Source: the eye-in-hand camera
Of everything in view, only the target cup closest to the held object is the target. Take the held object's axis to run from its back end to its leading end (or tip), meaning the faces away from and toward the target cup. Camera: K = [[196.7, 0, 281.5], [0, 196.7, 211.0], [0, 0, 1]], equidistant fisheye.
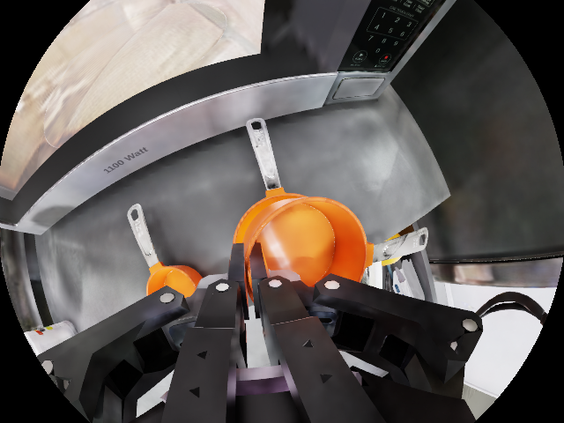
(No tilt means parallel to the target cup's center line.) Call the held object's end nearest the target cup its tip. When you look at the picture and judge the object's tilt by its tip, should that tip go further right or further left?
The tip should go further right.
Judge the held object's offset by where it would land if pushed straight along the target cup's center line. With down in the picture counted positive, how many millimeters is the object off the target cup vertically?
1 mm
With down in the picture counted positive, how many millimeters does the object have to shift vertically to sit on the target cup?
-1 mm
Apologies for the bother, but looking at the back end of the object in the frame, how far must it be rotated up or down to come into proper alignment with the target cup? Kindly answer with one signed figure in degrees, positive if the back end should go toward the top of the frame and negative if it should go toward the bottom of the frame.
+15°
